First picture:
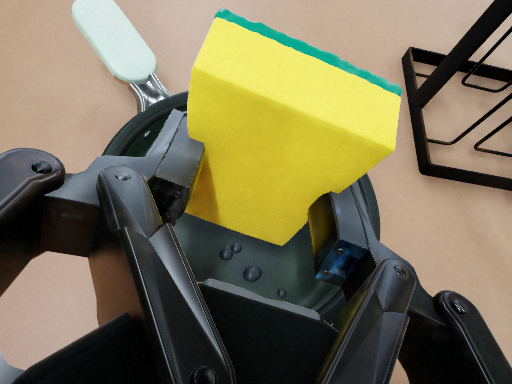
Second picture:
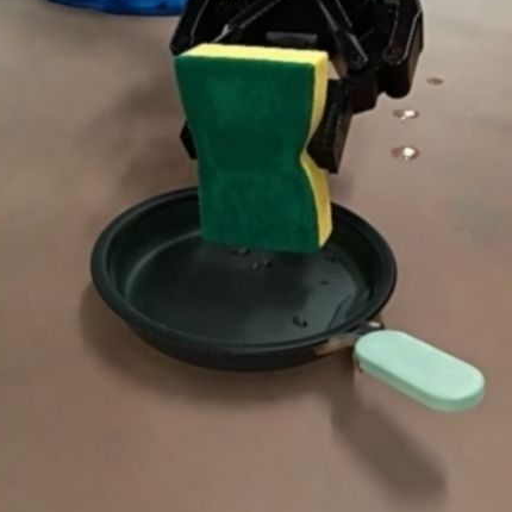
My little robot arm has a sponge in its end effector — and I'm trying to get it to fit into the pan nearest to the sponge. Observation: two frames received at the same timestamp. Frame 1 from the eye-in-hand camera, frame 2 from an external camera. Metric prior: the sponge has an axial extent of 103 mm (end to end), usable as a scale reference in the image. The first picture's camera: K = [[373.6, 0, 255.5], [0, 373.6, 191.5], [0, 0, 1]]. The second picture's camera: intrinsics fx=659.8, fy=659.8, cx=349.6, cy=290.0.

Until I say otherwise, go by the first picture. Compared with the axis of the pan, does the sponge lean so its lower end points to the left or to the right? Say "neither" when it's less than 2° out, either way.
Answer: left

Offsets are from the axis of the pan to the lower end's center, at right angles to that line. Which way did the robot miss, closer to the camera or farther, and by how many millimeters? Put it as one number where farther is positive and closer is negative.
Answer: -10.8 mm

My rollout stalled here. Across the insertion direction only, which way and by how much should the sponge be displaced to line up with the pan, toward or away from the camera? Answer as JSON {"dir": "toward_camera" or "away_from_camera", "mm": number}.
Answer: {"dir": "away_from_camera", "mm": 10.8}

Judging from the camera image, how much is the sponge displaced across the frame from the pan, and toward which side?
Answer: 1.3 mm toward the left

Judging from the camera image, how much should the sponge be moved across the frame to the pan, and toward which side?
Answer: 1.3 mm toward the right
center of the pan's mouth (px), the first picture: (243, 194)
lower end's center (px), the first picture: (236, 207)
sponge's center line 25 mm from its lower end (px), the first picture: (249, 187)
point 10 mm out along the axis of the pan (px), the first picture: (246, 186)
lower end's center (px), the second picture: (260, 238)
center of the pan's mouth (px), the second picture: (250, 252)
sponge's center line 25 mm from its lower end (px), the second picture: (257, 198)
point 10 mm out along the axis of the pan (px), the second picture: (250, 236)
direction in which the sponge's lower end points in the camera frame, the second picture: [0.00, 0.83, 0.56]
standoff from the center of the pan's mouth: 3.4 mm
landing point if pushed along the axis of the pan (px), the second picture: (260, 243)
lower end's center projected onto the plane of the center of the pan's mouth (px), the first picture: (235, 209)
